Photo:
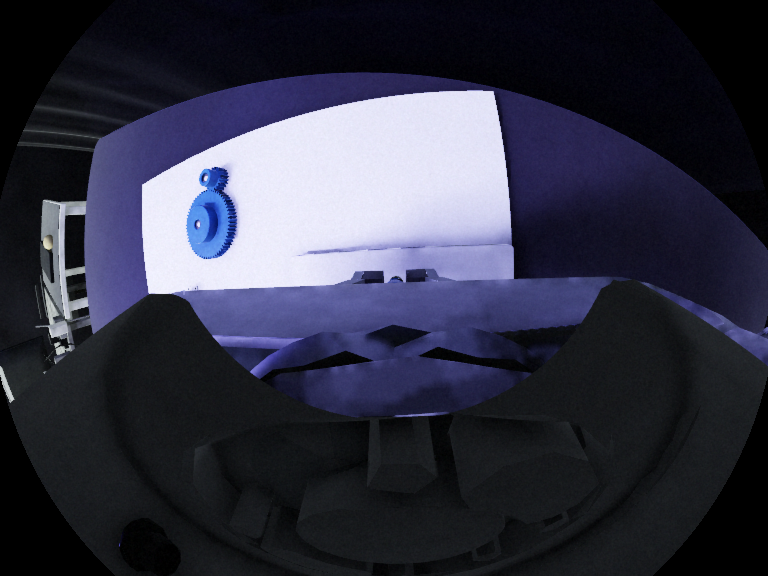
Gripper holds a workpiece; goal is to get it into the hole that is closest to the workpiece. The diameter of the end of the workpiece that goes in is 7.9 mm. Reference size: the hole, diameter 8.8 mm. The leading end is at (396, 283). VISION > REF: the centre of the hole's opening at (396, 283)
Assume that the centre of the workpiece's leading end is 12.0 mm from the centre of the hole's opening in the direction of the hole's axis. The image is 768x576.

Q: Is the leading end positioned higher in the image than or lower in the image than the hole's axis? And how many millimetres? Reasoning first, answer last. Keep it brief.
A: Leading end at (396, 283), hole at (396, 283)
Gap along the axis ≈ 12.0 mm
Pushed straight in, it lands at (398, 280)
Its miss has a component of 2.6 px toward the top of the picture
Scale that way ≈ 1.57 px/mm
Offset = 2.6 / 1.57 = 1.7 mm
Final answer: higher, 1.7 mm
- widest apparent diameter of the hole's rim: 14 px
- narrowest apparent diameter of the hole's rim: 14 px
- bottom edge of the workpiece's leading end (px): (396, 290)
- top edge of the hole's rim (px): (396, 276)
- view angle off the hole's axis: 13°
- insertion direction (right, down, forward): [0.20, -0.18, 0.96]
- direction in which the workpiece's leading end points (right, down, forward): [0.06, -0.21, 0.98]
